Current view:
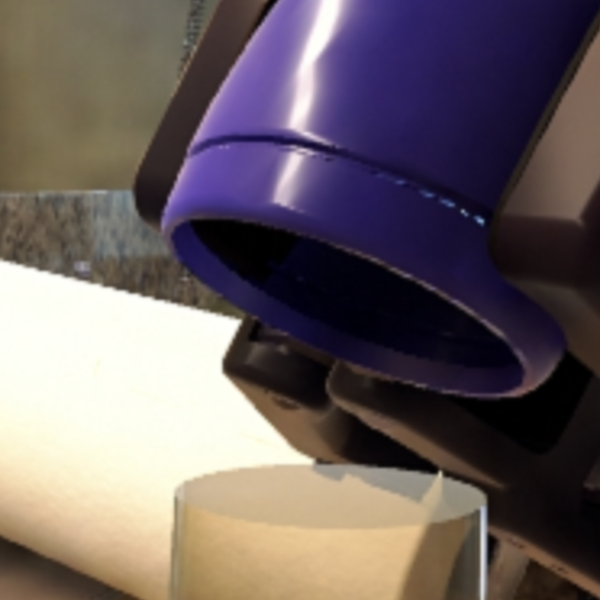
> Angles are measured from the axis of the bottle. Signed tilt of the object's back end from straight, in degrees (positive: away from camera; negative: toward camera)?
+21°

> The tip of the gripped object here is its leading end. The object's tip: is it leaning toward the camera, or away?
toward

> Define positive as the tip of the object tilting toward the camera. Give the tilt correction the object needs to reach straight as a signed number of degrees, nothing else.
-21

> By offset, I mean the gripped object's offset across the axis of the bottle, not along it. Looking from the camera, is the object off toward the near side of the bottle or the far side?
Near side

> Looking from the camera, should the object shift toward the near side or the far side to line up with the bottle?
Far side

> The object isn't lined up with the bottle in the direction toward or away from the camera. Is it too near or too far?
Too near

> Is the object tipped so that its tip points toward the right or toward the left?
Its tip points toward the left.

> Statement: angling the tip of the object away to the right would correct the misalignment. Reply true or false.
true
